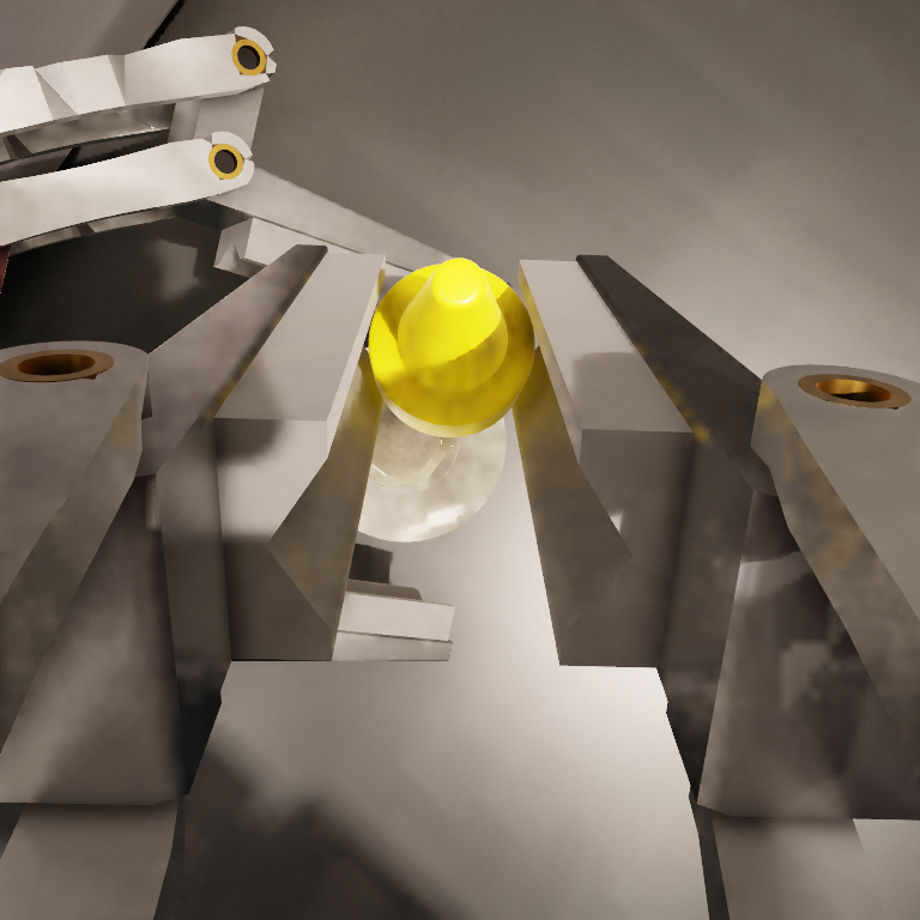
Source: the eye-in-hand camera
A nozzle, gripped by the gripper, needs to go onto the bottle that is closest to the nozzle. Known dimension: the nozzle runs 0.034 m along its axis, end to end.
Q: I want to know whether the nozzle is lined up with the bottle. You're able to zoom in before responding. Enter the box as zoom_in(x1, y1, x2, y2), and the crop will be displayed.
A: zoom_in(320, 170, 670, 520)
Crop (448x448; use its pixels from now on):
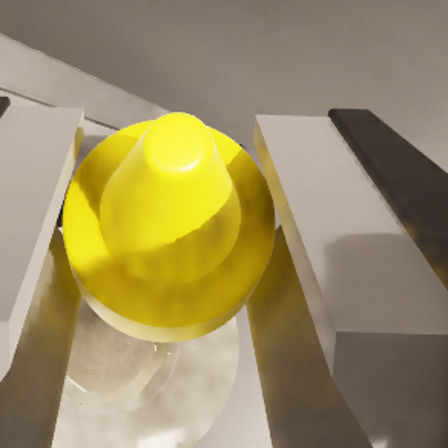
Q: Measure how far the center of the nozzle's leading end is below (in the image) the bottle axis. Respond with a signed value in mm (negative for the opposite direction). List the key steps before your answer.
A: Leading end at (166, 247), bottle at (98, 334)
Gap along the axis ≈ 4.9 mm
Pushed straight on, it lands at (165, 252)
Its miss has a component of 82.0 px toward the top of the picture
Scale that way ≈ 9.36 px/mm
Offset = 82.0 / 9.36 = 8.8 mm
=> -8.8
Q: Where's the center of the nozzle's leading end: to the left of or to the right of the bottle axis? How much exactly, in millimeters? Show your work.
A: Leading end at (166, 247), bottle at (98, 334)
Gap along the axis ≈ 4.9 mm
Pushed straight on, it lands at (165, 252)
Its miss has a component of 66.6 px to the right
Scale that way ≈ 9.37 px/mm
Offset = 66.6 / 9.37 = 7.1 mm
=> 7.1 mm right
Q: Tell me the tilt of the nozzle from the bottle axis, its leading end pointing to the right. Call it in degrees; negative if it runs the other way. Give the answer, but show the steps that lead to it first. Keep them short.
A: Leading end at (166, 247)
30 mm back along its center line: (176, 160)
If it were straight, that would be at (174, 203)
The difference has a component of 1.9 px to the right
At about 13.01 px/mm, that's 1.9 / 13.01 = 0.1 mm
Its back end leans asin(0.1 / 30) = 0° that way
=> 0
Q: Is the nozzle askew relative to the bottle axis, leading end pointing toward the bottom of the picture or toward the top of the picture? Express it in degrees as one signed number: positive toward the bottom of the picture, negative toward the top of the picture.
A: 7
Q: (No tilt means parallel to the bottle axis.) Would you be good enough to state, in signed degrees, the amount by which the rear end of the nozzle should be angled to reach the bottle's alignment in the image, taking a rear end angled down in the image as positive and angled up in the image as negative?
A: +7°
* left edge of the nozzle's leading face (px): (68, 247)
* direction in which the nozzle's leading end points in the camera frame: [-0.04, 0.12, 0.99]
